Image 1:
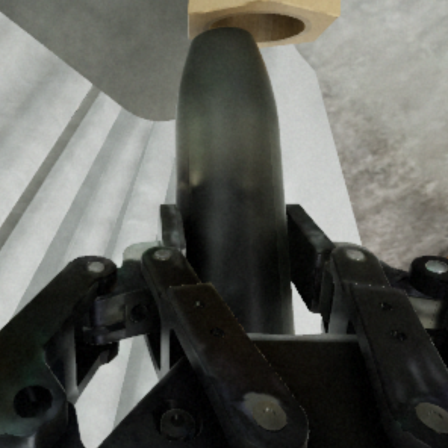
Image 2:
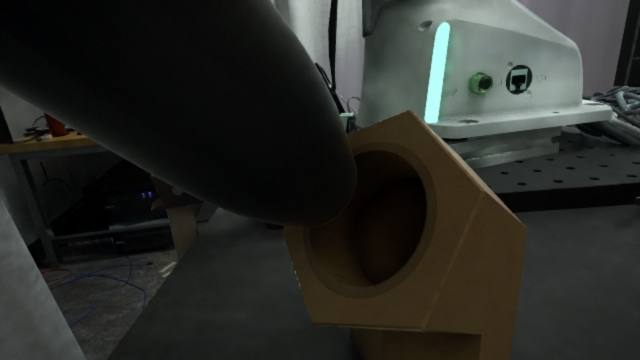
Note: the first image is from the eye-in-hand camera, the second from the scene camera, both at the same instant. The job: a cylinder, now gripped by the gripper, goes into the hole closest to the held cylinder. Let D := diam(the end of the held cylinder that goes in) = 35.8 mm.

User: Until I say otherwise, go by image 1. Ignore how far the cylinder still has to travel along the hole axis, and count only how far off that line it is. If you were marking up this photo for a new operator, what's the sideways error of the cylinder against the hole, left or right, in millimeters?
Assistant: Left, 13.0 mm
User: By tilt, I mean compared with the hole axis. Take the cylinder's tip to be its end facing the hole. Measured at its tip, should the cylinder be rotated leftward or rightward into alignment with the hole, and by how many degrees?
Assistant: Rightward, 6°
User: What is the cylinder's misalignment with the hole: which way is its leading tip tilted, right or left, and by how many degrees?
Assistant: Left, 6 degrees
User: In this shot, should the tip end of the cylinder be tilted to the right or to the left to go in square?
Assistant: It should be tilted to the right.
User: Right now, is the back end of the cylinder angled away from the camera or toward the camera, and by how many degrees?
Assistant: Toward the camera, 12 degrees
